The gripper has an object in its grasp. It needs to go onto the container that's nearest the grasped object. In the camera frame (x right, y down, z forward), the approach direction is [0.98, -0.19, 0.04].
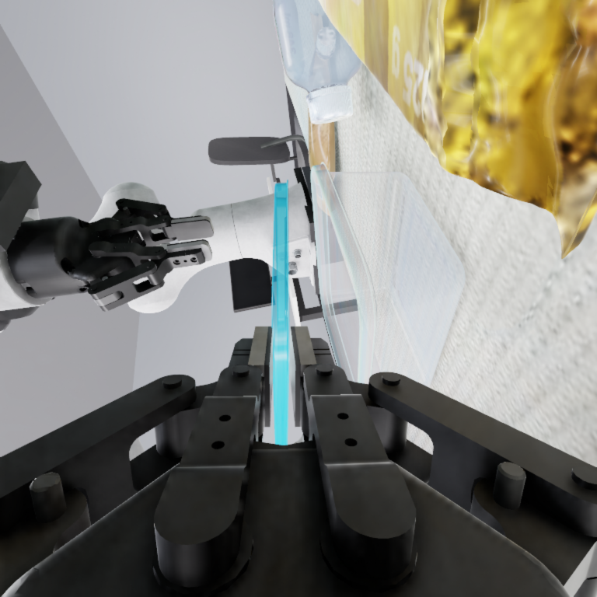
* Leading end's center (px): (287, 327)
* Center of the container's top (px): (333, 303)
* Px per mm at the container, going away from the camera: 0.2
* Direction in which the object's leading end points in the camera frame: [1.00, 0.00, 0.04]
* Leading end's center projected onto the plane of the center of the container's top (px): (339, 317)
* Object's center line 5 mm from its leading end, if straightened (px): (278, 329)
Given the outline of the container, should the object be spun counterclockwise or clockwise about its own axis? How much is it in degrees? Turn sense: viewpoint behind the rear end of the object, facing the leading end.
Clockwise, 2°
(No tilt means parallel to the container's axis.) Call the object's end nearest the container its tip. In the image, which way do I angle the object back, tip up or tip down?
Tip up
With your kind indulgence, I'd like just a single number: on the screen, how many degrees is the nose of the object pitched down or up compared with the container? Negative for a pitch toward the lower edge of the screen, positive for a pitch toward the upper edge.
-11°
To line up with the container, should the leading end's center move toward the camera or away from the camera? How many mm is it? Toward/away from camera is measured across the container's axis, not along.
Can't tell exactly from this view: probably between 3.0 mm toward and 18.0 mm away. A closer look or another angle would help.
